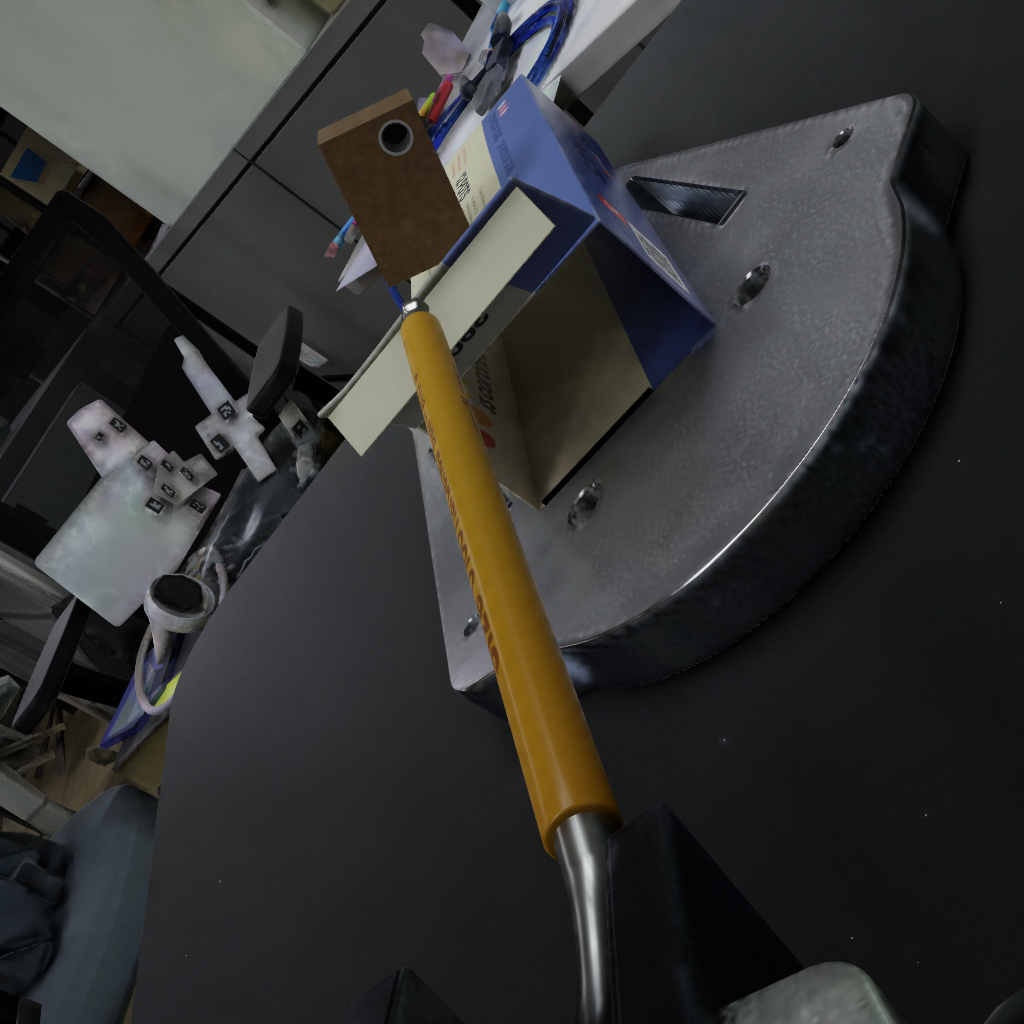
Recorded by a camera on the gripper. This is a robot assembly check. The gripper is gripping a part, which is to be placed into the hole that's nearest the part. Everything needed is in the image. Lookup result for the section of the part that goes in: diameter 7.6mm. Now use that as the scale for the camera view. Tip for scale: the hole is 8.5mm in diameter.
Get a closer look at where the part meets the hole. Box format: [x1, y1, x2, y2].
[270, 70, 590, 390]
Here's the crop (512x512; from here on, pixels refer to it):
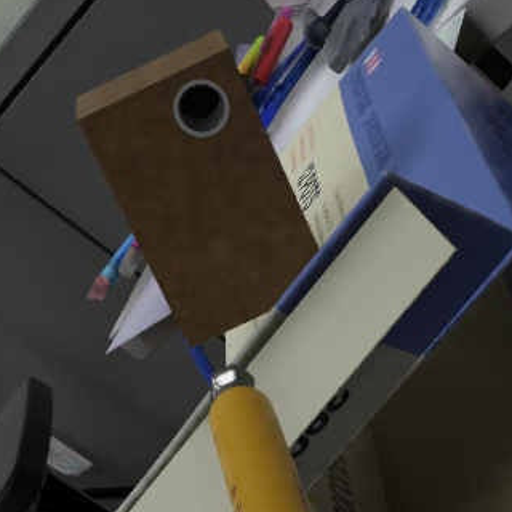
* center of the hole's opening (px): (201, 108)
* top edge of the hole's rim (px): (200, 84)

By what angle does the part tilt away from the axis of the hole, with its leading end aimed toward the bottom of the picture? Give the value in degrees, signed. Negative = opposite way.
-4
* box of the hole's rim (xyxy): [178, 84, 224, 131]
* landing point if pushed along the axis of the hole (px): (177, 164)
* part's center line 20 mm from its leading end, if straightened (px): (242, 433)

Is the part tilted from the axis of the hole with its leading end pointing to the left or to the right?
left

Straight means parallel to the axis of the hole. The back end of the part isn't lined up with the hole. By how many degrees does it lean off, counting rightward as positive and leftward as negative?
+2°
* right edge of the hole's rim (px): (224, 107)

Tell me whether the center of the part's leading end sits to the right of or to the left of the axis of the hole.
left
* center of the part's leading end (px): (230, 382)

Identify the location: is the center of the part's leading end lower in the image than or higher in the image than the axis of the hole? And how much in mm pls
lower, 9.9 mm

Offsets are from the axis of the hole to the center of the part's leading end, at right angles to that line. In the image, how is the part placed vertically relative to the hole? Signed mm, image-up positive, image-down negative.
-9.9 mm
